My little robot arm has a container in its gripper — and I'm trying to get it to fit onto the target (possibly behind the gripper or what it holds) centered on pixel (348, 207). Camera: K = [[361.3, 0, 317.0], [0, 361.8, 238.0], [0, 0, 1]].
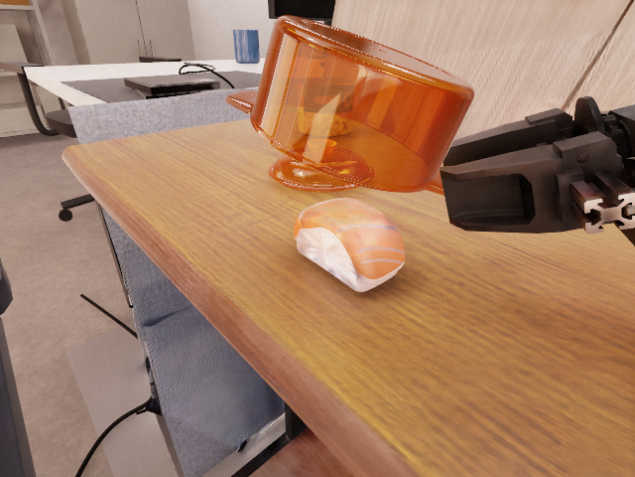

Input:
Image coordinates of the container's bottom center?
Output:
(345, 142)
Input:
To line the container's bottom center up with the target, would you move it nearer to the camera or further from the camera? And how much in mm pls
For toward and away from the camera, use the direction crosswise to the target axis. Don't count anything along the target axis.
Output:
nearer, 5 mm
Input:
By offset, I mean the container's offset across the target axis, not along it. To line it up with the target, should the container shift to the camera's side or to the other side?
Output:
the camera's side
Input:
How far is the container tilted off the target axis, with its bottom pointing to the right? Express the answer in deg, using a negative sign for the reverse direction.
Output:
-17
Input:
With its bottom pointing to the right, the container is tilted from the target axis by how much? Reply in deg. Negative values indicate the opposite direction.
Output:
-17
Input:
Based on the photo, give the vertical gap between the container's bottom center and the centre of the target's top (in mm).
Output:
29 mm
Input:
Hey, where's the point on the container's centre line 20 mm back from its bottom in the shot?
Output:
(361, 97)
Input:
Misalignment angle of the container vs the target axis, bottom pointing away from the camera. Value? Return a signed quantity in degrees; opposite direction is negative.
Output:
3
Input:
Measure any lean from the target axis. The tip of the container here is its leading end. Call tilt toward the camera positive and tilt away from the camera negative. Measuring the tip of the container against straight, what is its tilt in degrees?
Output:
-3°
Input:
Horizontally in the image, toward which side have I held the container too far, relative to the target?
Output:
The left.
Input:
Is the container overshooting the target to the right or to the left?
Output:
left
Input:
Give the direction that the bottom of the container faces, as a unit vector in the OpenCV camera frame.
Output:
[-0.30, 0.79, 0.54]
